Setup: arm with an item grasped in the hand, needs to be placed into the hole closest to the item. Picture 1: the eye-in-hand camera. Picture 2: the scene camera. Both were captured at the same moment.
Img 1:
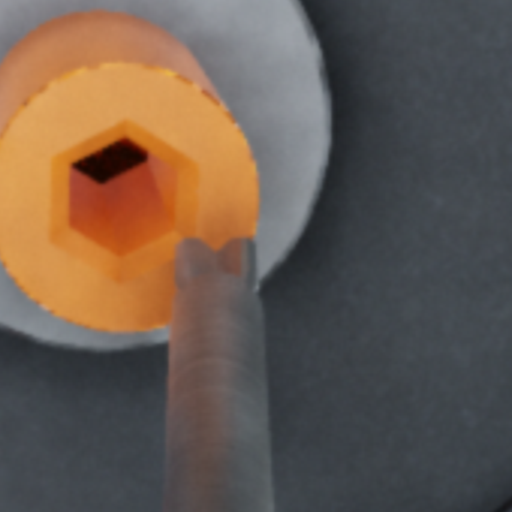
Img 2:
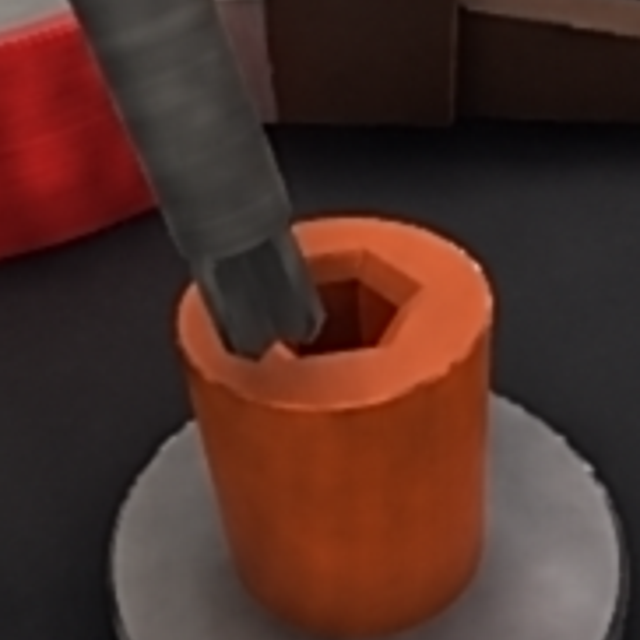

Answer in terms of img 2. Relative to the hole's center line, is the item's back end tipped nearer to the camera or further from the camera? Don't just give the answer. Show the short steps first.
If it were straight, the item would be seen about 52° from end-on
It's seen about 59° from end-on
Its back end leans 59 - 52 = 7° further from the camera, so its leading end points nearer to the camera
Answer: Further

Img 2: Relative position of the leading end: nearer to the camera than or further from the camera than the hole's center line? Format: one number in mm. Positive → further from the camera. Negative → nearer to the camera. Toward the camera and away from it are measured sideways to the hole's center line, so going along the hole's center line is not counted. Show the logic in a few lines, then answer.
Img 2: leading end at (277, 334), hole at (328, 299)
Img 1: leading end at (216, 263), hole at (124, 203)
Let g be the gap along the axis, d the offset away from img 2's camera, and s the offset to the right in img 2
s ≈ -4.6 mm
In img 2 it looks -2.3 mm out along the axis: 0.8 g + 0.6 d + 0.02 s = -2.3
In img 1 it looks 7.2 mm across the axis (right is positive): -0.94 d + 0.34 s = 7.2
Solving: g = 4.2 mm, d = -9.3 mm
Answer: -9.3

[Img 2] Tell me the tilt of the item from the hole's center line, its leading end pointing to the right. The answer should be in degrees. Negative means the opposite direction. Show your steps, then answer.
Leading end at (277, 334)
20 mm back along its center line: (184, 104)
If it were straight, that would be at (242, 101)
The difference has a component of 59.6 px to the left
At about 14.66 px/mm, that's 59.6 / 14.66 = 4.1 mm
Its back end leans asin(4.1 / 20) = 12° that way, so its leading end points to the right
Answer: +12
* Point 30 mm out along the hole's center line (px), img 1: (153, 297)
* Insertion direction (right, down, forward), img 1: [-0.19, -0.45, 0.87]
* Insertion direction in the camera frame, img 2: [0.17, 0.78, 0.60]
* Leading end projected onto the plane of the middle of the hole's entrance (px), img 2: (283, 373)
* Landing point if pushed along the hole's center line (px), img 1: (211, 251)

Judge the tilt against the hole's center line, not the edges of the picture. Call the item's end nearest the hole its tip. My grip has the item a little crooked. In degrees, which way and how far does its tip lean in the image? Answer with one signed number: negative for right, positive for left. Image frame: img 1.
-11°

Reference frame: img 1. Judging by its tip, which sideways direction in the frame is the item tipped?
Right
